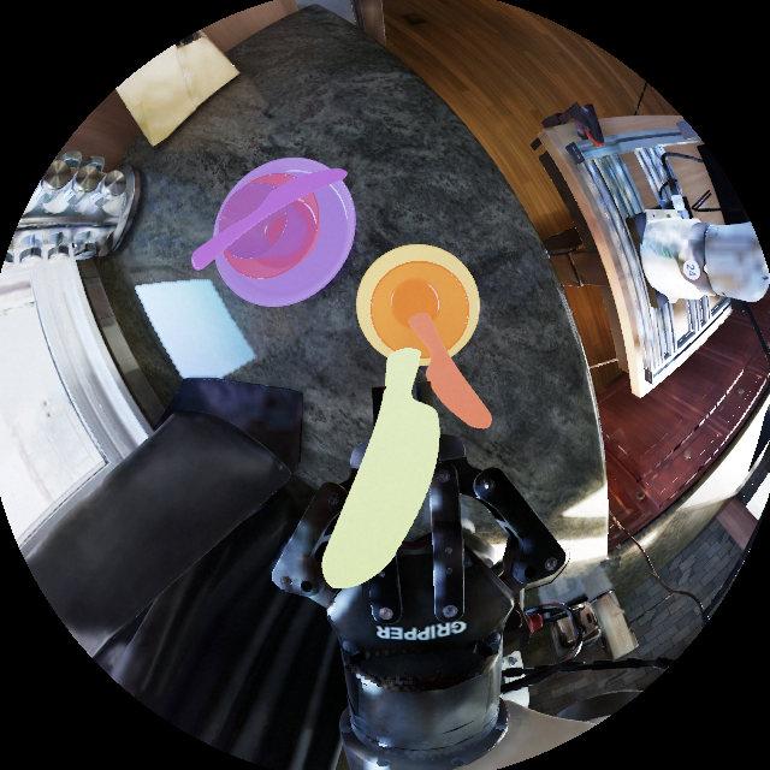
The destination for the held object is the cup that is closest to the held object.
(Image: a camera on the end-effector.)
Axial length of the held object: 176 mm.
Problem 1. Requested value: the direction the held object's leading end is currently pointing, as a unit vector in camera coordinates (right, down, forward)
[0.11, -0.34, 0.93]
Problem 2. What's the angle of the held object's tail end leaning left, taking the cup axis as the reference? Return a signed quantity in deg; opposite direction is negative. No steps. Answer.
4
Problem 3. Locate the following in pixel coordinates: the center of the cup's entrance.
[420, 310]
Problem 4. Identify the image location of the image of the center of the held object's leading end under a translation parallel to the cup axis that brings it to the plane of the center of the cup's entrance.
[405, 346]
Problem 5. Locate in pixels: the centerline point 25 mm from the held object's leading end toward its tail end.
[404, 358]
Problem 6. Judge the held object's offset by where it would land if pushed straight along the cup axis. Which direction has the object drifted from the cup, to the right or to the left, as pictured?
It has drifted to the left.
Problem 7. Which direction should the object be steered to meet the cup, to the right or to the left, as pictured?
It should be steered to the right.
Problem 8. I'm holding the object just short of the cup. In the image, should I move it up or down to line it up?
up
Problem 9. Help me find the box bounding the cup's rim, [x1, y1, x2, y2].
[372, 263, 467, 356]
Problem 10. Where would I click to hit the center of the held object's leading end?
[405, 350]
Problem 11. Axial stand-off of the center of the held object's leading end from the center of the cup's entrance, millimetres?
Can't tell exactly from nearly end-on: about 4 to 26 mm. A side view would settle it.
